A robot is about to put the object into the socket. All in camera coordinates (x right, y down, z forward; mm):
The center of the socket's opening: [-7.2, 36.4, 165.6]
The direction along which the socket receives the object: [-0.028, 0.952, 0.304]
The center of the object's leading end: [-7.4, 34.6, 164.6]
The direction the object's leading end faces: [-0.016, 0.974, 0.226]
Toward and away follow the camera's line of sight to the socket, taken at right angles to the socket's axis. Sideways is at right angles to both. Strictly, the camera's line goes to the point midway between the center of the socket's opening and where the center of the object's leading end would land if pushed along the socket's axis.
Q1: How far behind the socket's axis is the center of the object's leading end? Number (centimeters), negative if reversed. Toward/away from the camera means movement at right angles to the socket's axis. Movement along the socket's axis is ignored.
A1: -0.04

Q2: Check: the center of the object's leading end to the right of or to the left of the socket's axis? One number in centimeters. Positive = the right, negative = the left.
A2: -0.02

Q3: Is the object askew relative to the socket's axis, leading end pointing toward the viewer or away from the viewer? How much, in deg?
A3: Toward, 5°
